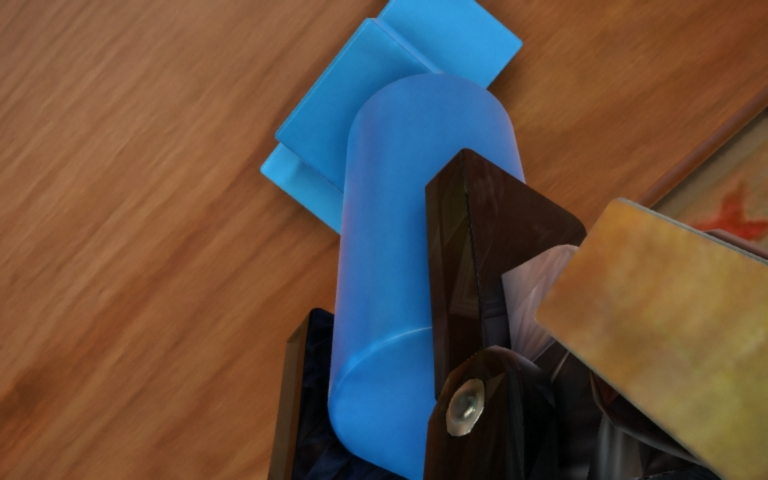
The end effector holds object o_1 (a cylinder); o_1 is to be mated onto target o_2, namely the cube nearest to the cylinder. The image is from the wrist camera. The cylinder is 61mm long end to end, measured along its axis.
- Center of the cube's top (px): (380, 129)
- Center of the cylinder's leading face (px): (430, 147)
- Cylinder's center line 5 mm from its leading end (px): (431, 162)
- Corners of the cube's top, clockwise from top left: (367, 15), (492, 122), (392, 236), (270, 136)
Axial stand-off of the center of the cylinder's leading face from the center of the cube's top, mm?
Unclear when looking along the axis: roughly 0 to 16 mm. A look from the side would help.
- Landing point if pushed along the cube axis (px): (431, 140)
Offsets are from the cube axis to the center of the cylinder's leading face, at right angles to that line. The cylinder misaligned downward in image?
Yes
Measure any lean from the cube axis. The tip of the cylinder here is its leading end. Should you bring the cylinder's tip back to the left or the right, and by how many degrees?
The right, 3°
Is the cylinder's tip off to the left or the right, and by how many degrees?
The left, 3°
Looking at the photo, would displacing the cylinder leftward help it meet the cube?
Yes
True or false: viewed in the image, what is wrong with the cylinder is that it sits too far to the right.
True
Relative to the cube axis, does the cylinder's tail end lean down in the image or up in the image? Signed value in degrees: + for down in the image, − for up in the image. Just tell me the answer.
+23
